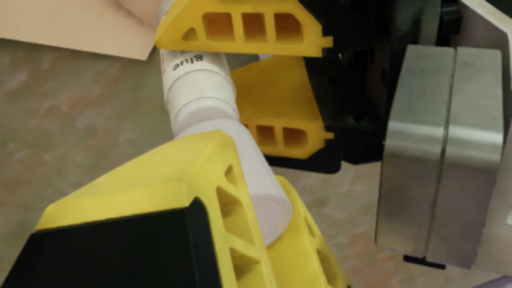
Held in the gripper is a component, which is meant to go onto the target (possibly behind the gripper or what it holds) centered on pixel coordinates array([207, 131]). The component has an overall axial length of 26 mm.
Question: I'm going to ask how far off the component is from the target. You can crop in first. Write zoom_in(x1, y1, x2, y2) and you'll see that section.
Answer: zoom_in(70, 10, 290, 230)
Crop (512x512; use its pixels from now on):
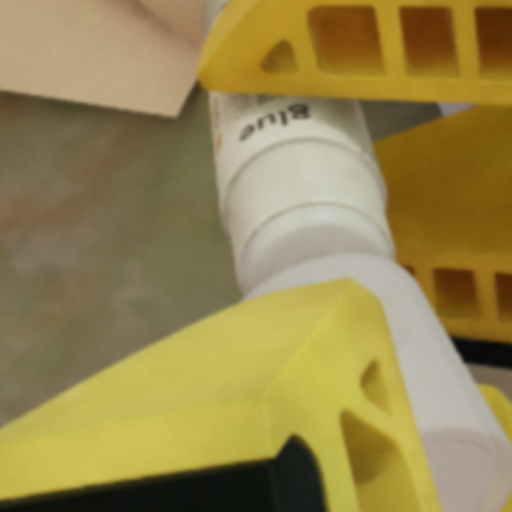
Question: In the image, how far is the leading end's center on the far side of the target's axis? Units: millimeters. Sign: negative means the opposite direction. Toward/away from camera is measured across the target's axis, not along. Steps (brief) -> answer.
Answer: Leading end at [321, 335], target at [319, 281]
Gap along the axis ≈ 22.3 mm
Pushed straight on, it lands at [302, 228]
Its miss has a component of 54.9 px nearer to the camera
Scale that way ≈ 6.04 px/mm
Offset = 54.9 / 6.04 = 9.1 mm
So: -9.1
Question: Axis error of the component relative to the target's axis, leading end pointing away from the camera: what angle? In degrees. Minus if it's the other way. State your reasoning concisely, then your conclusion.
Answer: If it were straight, the component would be seen about 40° from end-on
It's seen about 49° from end-on
Its back end leans 49 - 40 = 9° further from the camera, so its leading end points nearer to the camera
So: -9
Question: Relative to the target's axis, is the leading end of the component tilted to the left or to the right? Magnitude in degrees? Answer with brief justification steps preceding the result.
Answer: Leading end at [321, 335]
10 mm back along its center line: [350, 397]
If it were straight, that would be at [331, 393]
The difference has a component of 17.4 px to the right
At about 9.17 px/mm, that's 17.4 / 9.17 = 1.9 mm
Its back end leans asin(1.9 / 10) = 11° that way, so its leading end points to the left
So: 11 deg left
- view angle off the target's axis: 37 deg
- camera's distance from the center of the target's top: 14.7 cm
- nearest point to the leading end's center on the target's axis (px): [339, 390]
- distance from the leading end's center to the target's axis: 9.2 mm
